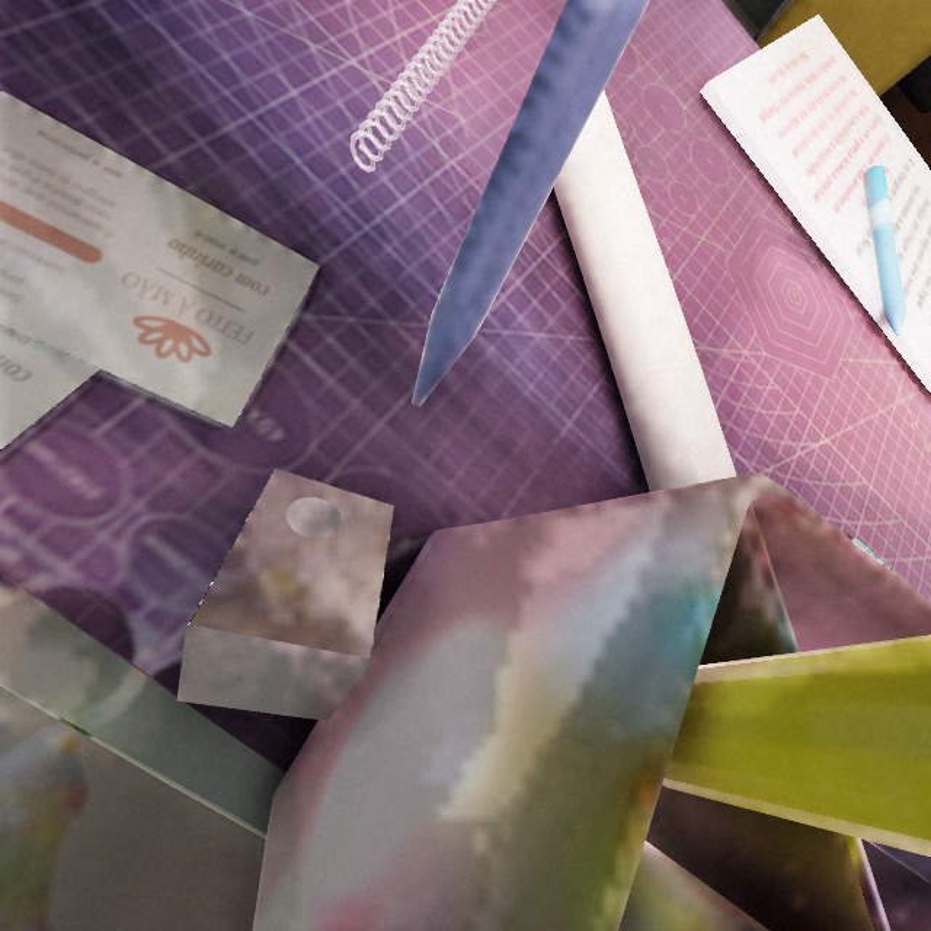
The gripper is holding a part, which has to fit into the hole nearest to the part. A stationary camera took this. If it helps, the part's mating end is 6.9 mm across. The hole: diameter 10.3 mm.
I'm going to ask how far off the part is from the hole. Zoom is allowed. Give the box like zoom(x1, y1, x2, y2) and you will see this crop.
zoom(240, 240, 580, 580)
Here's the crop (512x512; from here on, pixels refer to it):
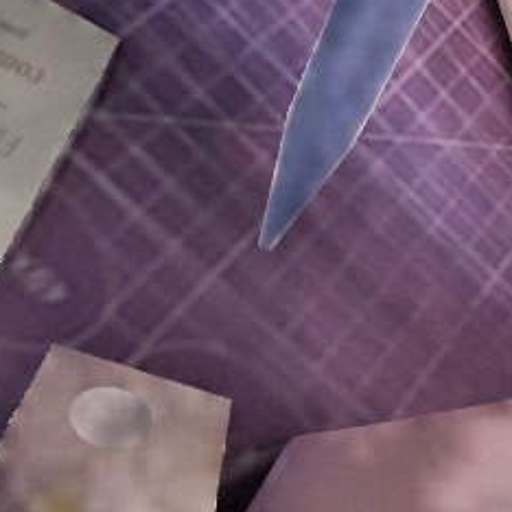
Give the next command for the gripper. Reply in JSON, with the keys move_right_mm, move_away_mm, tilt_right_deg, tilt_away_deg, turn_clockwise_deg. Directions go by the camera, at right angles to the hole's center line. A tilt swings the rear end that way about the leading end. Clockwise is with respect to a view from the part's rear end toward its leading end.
{"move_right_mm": -8.3, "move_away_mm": -3.0, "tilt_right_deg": 0, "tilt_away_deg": 1, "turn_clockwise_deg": 0}
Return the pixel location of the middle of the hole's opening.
(112, 417)
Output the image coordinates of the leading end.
(264, 245)
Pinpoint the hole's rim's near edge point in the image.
(97, 446)
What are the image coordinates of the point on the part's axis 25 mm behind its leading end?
(375, 14)
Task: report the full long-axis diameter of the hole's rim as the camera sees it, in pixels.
85 px
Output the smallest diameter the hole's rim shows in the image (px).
62 px
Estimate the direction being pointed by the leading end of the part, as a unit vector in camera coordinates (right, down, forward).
[-0.44, 0.70, 0.56]
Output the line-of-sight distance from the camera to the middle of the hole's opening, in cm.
8.2 cm
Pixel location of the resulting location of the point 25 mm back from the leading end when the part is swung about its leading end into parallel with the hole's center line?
(376, 14)
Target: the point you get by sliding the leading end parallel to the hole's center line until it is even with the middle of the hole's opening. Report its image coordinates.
(179, 423)
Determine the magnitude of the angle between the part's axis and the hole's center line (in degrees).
1°
